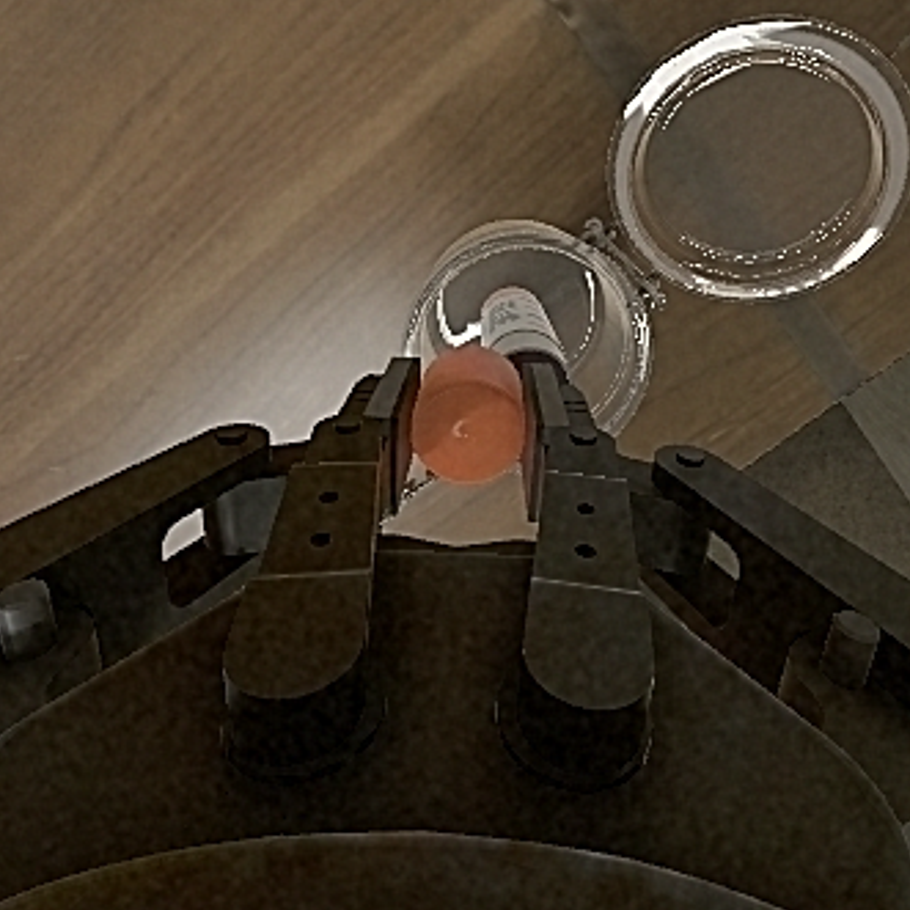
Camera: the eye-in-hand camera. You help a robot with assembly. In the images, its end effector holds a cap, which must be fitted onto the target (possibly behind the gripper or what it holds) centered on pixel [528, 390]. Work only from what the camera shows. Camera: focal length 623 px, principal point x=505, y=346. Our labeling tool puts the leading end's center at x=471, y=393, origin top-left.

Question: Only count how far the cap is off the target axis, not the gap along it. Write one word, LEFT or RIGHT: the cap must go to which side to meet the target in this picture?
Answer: RIGHT
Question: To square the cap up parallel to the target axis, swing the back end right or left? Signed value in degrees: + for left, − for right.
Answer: -1
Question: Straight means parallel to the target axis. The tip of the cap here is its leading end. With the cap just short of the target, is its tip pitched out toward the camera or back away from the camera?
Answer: Out toward the camera
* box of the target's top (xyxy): [483, 347, 573, 432]
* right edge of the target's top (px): x=574, y=386
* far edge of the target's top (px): x=532, y=432
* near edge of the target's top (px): x=525, y=346
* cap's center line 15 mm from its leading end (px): x=469, y=416
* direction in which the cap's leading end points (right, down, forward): [-0.02, -0.32, 0.95]
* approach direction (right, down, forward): [-0.04, -0.25, 0.97]
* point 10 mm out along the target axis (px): x=531, y=402
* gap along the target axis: 5.3 mm
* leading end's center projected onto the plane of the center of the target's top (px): x=471, y=386
